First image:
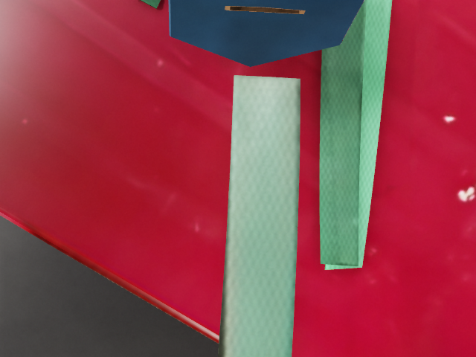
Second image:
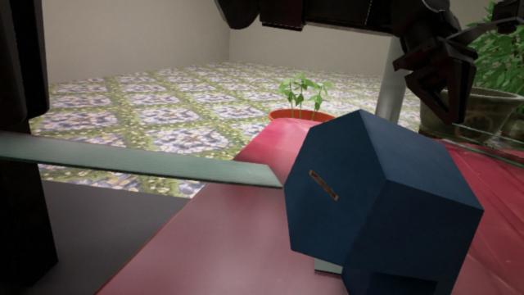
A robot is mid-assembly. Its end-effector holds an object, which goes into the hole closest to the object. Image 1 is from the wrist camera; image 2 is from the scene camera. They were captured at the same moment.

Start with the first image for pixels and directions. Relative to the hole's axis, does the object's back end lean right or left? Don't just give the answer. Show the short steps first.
Leading end at x=267, y=75
50 mm back along its center line: x=252, y=290
If it were straight, that would be at x=277, y=290
The difference has a component of 25.8 px left
At about 4.7 px/mm, that's 25.8 / 4.7 = 5.5 mm
Its back end leans asin(5.5 / 50) = 6° that way, so its leading end points right
So: left
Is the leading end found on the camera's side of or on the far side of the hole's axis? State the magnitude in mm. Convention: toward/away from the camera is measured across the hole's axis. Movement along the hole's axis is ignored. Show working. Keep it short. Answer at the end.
The first image: leading end at x=267, y=75, hole at x=265, y=9
The second image: leading end at x=276, y=176, hole at x=322, y=183
Let g be the gap along the axis, d the offset away from the first image's camera, and s the offset to the right in the first image
s ≈ -0.1 mm
In the first image it looks 14.7 mm out along the axis: 0.8 g + 0.6 d = 14.7
In the second image it looks 1.7 mm across the axis (down is positive): 0.99 d + 0.12 s = 1.7
Solving: g = 17.1 mm, d = 1.7 mm
So: far side, 1.7 mm
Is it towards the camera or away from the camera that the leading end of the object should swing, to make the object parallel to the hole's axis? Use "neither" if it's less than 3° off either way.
away
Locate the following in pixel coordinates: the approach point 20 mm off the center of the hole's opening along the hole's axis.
x=268, y=82
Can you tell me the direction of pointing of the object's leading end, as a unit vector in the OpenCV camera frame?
[0.08, -0.98, 0.17]
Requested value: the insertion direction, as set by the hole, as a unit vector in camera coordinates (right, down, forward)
[-0.02, -0.95, 0.32]
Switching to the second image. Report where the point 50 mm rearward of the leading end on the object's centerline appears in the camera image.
x=100, y=153
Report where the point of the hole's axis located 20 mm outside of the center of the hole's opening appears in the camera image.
x=269, y=168
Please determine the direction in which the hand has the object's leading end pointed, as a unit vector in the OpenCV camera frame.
[0.95, 0.15, 0.26]
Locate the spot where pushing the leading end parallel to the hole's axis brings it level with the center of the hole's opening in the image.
x=320, y=188
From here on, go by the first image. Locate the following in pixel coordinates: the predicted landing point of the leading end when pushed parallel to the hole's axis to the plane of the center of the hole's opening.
x=264, y=14
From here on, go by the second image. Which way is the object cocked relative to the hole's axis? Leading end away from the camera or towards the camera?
towards
